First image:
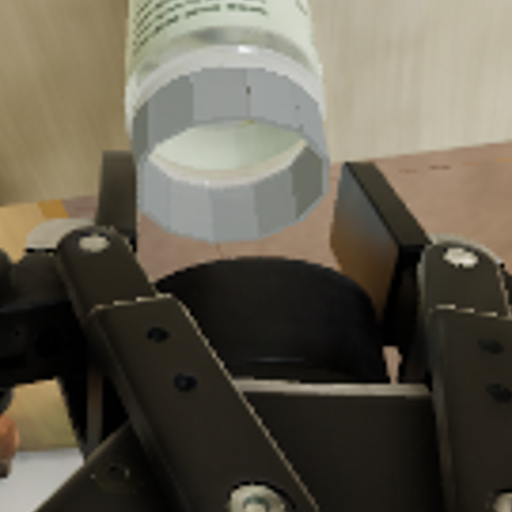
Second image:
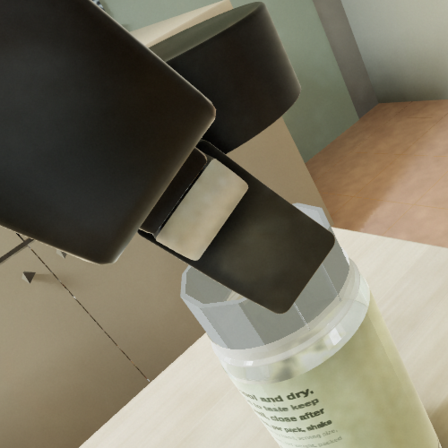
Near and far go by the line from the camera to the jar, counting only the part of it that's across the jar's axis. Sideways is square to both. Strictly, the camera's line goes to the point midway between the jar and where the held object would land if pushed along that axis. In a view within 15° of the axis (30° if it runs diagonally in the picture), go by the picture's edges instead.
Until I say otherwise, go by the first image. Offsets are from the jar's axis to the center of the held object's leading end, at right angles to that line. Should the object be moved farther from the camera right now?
No
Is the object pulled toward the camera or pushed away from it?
pushed
